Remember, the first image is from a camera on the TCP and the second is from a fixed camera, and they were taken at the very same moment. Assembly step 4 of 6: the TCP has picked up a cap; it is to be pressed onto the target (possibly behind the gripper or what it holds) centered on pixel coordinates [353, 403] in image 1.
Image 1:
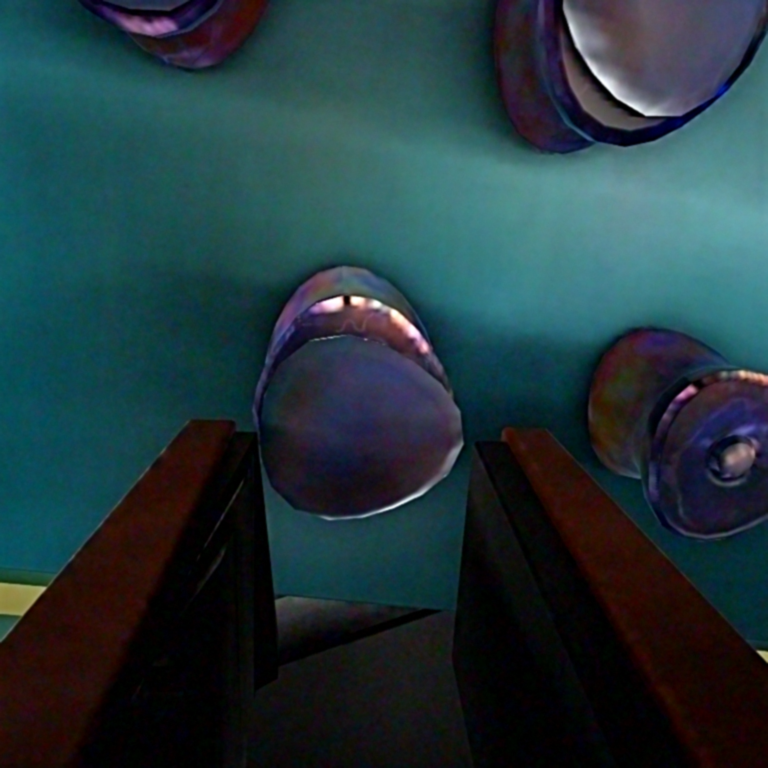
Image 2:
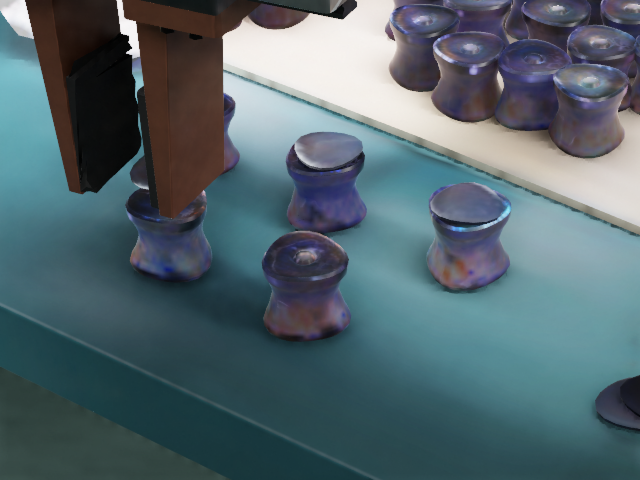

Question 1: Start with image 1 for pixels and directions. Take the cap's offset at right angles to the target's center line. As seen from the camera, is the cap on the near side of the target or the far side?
near
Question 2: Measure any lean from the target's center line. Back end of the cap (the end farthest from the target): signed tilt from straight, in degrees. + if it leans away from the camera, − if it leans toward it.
5°
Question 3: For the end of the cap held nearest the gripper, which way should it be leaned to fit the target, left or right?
right
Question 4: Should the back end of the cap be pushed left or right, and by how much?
Right, 2°
